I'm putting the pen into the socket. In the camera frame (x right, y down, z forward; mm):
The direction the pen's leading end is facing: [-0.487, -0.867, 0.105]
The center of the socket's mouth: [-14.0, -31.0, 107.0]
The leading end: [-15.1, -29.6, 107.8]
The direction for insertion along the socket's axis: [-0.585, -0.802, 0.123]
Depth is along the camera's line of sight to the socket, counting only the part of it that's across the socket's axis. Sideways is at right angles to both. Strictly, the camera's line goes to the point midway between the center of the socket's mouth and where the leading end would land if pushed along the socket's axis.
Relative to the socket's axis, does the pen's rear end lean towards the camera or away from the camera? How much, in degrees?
1° away
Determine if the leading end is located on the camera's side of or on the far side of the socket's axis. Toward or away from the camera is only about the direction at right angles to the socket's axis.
far side
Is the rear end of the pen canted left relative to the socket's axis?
yes
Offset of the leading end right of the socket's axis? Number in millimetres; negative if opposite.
-2
